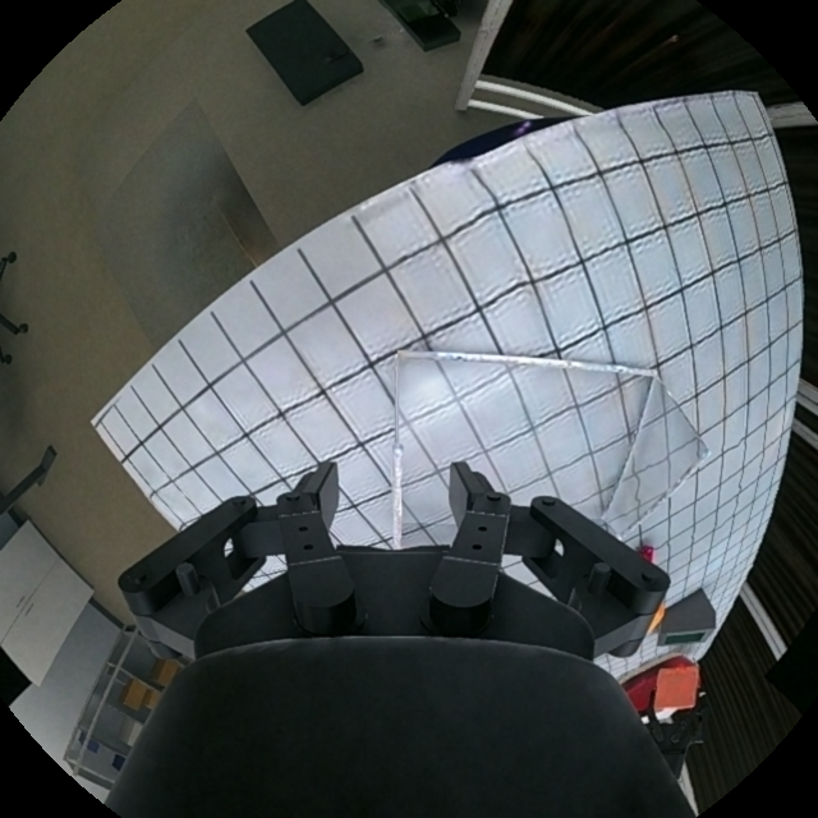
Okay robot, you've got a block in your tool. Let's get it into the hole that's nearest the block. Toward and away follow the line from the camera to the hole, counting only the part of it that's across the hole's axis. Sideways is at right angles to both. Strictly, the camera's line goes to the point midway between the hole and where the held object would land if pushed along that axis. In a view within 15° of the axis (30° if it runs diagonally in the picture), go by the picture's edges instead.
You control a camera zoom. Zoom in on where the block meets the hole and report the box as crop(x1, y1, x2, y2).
crop(600, 590, 730, 720)
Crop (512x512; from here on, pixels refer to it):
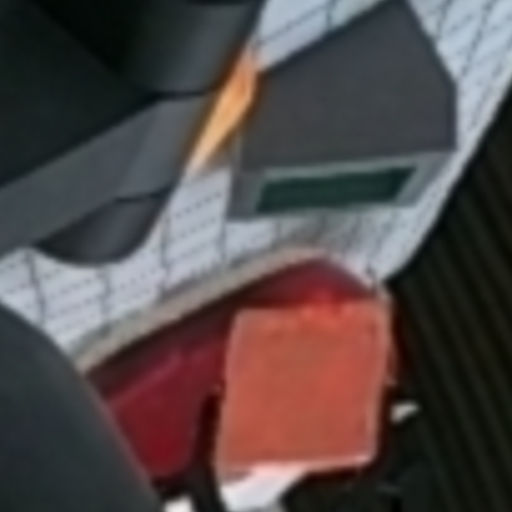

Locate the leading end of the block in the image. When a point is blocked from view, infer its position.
(309, 315)

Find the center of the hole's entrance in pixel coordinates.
(333, 191)

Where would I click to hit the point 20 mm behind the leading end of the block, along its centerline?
(303, 359)

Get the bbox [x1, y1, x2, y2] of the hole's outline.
[254, 164, 419, 213]

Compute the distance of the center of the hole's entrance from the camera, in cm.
69.5 cm

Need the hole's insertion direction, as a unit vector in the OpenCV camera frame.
[0.36, -0.65, 0.66]

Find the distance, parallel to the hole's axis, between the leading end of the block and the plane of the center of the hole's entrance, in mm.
54.6 mm

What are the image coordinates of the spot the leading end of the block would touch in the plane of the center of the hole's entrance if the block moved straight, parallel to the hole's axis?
(320, 198)
